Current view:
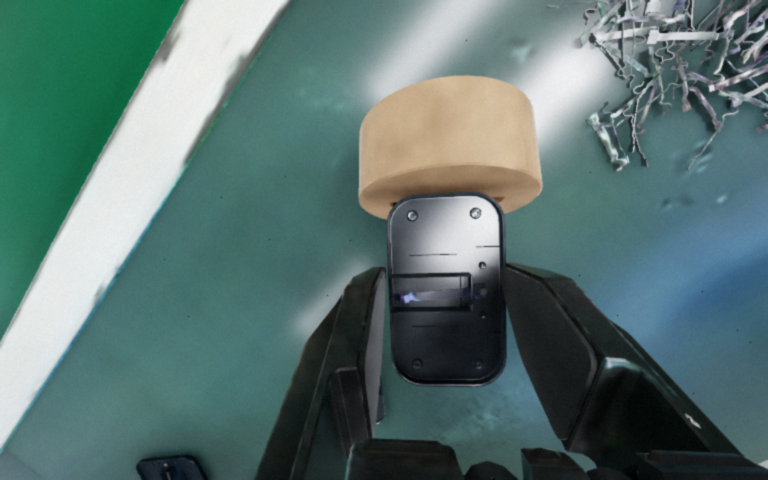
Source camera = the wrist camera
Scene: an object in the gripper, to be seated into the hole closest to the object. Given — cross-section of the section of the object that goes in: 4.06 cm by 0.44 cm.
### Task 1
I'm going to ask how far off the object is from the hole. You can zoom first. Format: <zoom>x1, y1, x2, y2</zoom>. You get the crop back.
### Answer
<zoom>190, 40, 620, 470</zoom>
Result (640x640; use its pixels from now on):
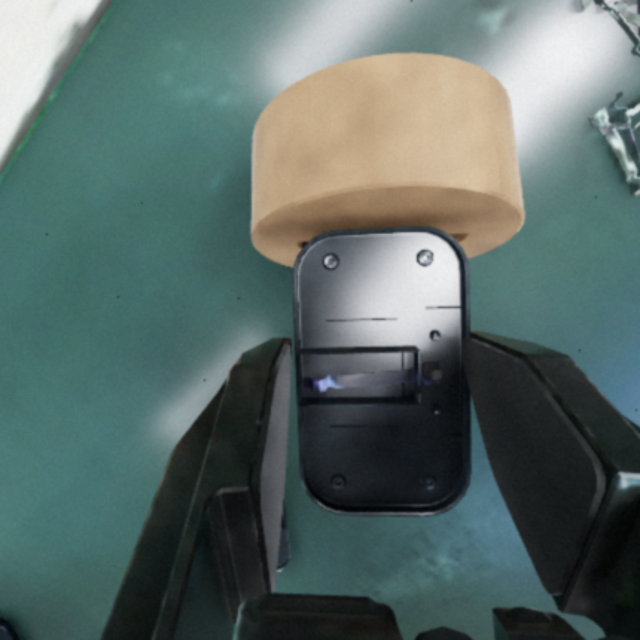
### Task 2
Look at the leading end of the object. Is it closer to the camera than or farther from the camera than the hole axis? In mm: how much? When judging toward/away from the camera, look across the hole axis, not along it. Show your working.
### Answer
Leading end at [377, 228], hole at [379, 242]
Gap along the axis ≈ 1.8 mm
Pushed straight in, it lands at [376, 221]
Its miss has a component of 21.5 px closer to the camera
Scale that way ≈ 1.33 px/mm
Offset = 21.5 / 1.33 = 16.2 mm
So: Closer, 16.2 mm
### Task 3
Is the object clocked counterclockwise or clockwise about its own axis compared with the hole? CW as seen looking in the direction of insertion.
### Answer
Clockwise
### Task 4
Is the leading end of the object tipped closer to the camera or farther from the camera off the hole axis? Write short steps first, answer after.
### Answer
If it were straight, the object would be seen about 70° from end-on
It's seen about 86° from end-on
Its back end leans 86 - 70 = 16° farther from the camera, so its leading end points closer to the camera
So: Closer
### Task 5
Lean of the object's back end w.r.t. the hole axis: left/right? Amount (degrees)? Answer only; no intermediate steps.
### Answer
Left, 1 degree
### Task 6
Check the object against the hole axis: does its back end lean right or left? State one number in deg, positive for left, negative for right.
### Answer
1
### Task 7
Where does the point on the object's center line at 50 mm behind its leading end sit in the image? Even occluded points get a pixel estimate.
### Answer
[382, 435]
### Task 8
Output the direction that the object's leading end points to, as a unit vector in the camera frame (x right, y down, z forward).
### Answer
[-0.04, -1.00, -0.08]
